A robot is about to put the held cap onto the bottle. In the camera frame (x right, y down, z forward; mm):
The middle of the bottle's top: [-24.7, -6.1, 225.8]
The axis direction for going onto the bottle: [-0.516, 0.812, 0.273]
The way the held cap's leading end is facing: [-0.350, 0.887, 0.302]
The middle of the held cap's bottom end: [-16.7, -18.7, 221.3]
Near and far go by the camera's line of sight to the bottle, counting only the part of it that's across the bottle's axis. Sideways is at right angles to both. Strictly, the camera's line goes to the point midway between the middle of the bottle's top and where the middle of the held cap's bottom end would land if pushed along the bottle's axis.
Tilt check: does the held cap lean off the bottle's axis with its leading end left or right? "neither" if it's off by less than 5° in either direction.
Right
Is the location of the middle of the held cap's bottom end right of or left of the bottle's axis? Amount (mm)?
0.1 mm left
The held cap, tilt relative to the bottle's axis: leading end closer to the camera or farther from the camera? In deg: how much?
1° farther
